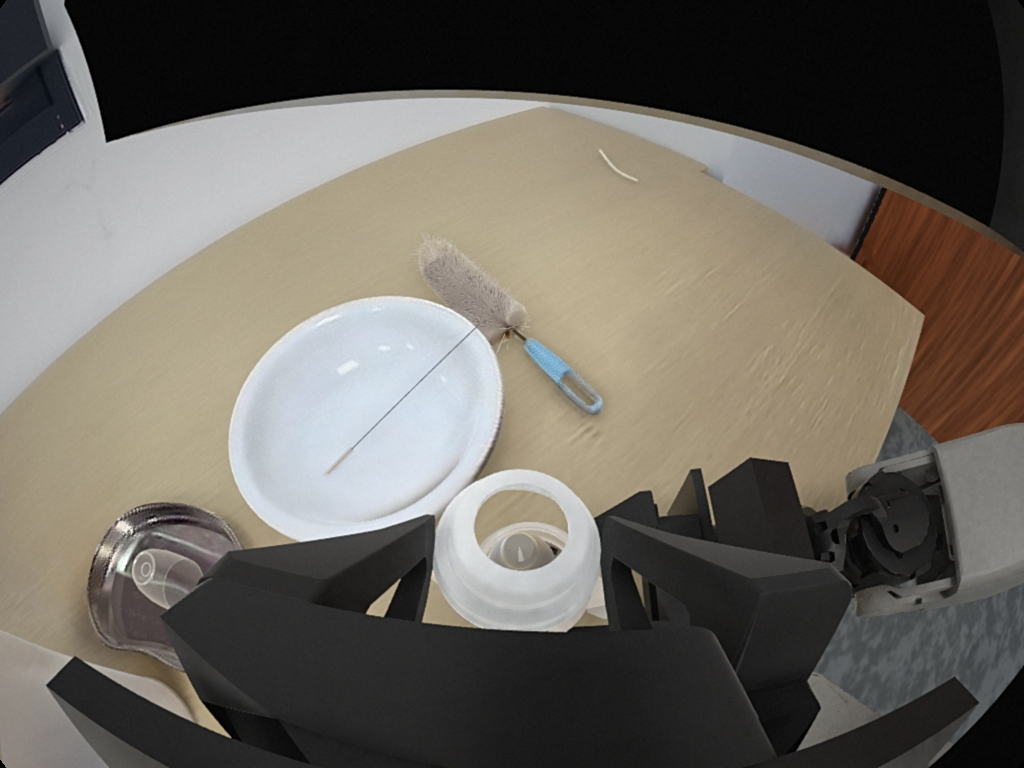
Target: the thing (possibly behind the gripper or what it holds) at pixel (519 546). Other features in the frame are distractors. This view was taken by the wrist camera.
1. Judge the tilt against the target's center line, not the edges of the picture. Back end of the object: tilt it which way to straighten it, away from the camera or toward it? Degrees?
Toward the camera, 3.6°

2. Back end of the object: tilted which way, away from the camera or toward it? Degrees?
Away from the camera, 3.6°

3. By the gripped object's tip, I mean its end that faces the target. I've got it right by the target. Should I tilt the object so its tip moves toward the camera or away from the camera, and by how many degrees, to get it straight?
Tip away from the camera, 3.6°

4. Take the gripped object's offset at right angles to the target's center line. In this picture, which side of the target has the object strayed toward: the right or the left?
It has strayed toward the left.

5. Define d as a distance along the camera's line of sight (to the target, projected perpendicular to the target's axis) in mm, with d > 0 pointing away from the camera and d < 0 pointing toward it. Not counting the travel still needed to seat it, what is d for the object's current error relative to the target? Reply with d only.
-3.5

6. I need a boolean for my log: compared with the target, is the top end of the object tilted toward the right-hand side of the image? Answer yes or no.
yes

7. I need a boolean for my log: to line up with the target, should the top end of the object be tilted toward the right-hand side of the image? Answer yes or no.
no
